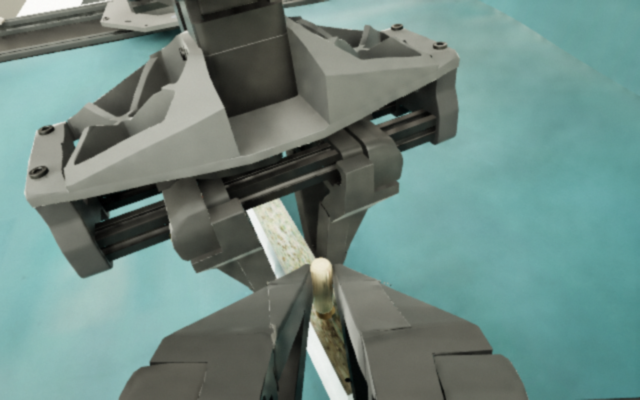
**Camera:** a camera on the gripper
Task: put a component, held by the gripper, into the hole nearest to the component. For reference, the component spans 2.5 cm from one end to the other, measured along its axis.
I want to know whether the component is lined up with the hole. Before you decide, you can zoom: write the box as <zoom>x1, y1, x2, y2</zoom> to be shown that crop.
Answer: <zoom>240, 210, 360, 330</zoom>
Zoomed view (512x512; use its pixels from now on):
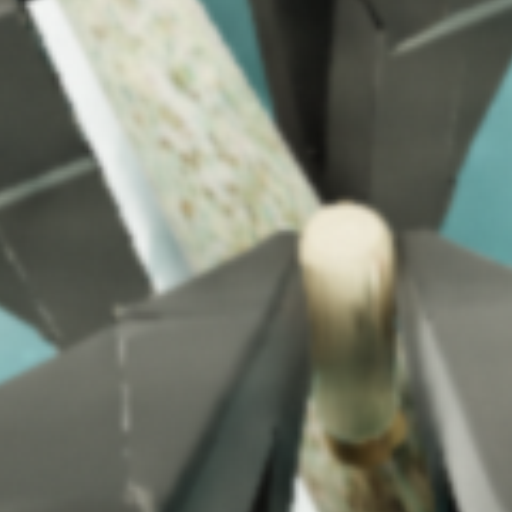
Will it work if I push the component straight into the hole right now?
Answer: Not yet. Tilt the component's rear end 4° left and 4° closer to the camera, pivoting on its bottom. Move the component 0.7 mm right and 2.4 mm farther from the camera. Then guide it straight in.
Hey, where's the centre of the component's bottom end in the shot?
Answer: [356, 416]
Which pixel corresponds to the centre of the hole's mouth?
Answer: [365, 429]
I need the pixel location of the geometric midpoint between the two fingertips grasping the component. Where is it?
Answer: [351, 245]
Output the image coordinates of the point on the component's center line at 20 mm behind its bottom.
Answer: [347, 265]
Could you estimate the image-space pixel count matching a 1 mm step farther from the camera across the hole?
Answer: 8.9
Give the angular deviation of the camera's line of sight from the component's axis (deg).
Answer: 39°
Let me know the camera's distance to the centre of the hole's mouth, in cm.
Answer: 18.2 cm
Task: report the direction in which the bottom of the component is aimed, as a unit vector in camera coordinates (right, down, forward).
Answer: [0.05, 0.80, 0.60]
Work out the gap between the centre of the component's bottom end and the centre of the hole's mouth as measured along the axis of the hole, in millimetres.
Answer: 5.7 mm
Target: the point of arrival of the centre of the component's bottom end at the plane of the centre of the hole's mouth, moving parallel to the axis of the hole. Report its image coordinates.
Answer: [362, 451]
